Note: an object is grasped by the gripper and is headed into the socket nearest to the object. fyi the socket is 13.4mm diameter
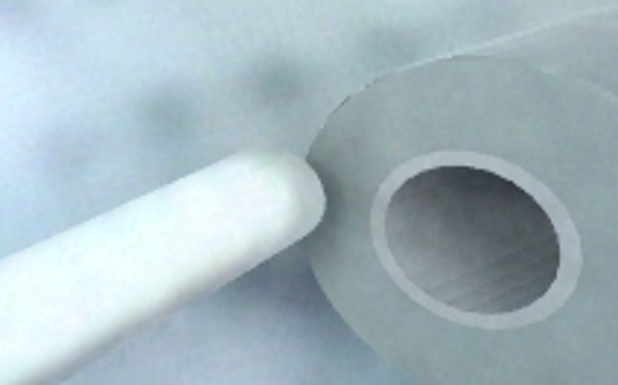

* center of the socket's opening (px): (464, 240)
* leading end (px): (282, 187)
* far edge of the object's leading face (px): (246, 204)
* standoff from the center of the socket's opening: 4 mm
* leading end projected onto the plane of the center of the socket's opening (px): (312, 177)
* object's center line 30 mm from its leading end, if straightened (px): (34, 272)
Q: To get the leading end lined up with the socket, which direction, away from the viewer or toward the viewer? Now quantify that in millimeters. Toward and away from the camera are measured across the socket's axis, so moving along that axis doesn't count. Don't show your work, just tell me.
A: toward, 10 mm
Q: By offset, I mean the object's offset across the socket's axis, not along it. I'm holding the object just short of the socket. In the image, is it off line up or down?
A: up
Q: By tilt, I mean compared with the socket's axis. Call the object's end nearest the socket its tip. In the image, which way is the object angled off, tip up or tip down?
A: Tip up
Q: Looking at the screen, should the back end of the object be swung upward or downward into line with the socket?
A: upward
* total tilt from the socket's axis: 7°
